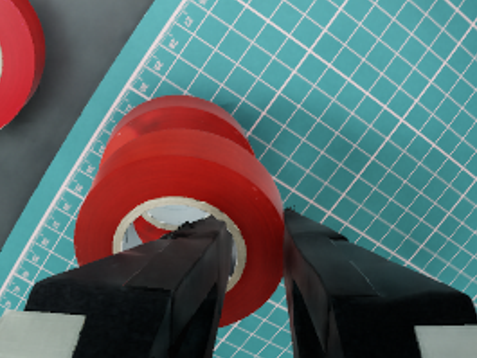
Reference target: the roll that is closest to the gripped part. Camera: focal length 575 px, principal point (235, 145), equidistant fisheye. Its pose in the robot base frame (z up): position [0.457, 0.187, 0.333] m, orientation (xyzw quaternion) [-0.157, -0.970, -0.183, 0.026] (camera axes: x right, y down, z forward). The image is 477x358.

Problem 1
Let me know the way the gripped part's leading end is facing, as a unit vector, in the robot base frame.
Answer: [-0.13, -0.04, -0.99]
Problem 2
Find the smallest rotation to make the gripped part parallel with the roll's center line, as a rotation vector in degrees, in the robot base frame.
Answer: [2, -7, 0]
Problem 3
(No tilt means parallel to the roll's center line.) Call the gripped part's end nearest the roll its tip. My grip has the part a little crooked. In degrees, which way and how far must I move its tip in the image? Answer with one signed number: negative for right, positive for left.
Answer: 6°
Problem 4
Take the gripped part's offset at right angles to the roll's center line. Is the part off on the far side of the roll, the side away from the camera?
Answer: No
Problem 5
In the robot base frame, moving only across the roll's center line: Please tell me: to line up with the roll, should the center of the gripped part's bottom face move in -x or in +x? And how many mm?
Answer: 3.5 mm +x
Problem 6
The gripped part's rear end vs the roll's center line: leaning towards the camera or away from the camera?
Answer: Away
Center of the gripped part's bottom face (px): (185, 219)
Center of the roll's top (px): (178, 187)
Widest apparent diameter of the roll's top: 163 px
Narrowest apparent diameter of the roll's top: 148 px
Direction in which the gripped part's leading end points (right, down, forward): [0.00, -0.42, 0.91]
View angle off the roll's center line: 25°
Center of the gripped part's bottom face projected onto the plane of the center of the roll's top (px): (182, 170)
